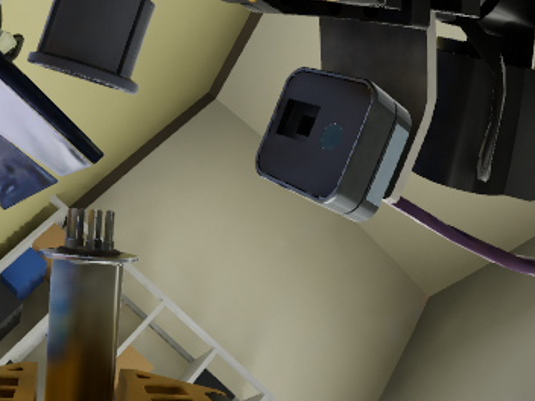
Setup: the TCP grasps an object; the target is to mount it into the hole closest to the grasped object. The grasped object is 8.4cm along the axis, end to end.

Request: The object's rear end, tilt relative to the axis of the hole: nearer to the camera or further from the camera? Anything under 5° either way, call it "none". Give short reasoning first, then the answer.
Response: If it were straight, the object would be seen about 102° from end-on
It's seen about 90° from end-on
Its rear end leans 102 - 90 = 12° nearer to the camera, so its leading end points further from the camera
Answer: Nearer
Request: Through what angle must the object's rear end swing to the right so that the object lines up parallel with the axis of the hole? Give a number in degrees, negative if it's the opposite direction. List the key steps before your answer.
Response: Leading end at x=91, y=209
50 mm back along its center line: x=80, y=377
If it were straight, that would be at x=42, y=357
The difference has a component of 38.8 px to the right
At about 3.23 px/mm, that's 38.8 / 3.23 = 12.0 mm
Its rear end leans asin(12.0 / 50) = 14° that way, so its leading end points to the left
Answer: -14
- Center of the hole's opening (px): x=81, y=77
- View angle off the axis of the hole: 88°
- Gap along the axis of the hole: 34.5 mm
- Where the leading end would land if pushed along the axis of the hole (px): x=130, y=94
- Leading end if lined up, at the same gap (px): x=42, y=199
